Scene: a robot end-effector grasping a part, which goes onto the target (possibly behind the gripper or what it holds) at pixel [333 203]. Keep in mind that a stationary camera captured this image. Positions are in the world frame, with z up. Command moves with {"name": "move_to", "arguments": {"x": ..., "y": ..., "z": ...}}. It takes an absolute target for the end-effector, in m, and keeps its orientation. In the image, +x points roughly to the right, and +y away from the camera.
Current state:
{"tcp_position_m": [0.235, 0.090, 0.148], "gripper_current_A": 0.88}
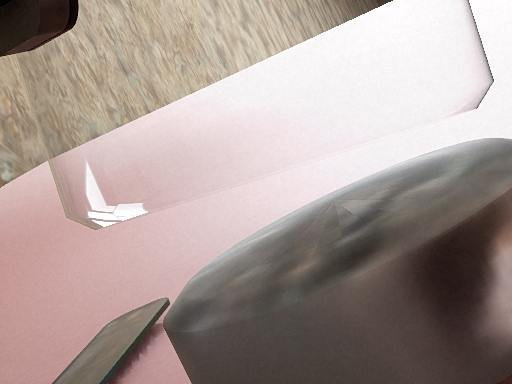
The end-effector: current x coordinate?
0.235

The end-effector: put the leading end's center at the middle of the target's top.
{"name": "move_to", "arguments": {"x": 0.240, "y": 0.085, "z": 0.140}}
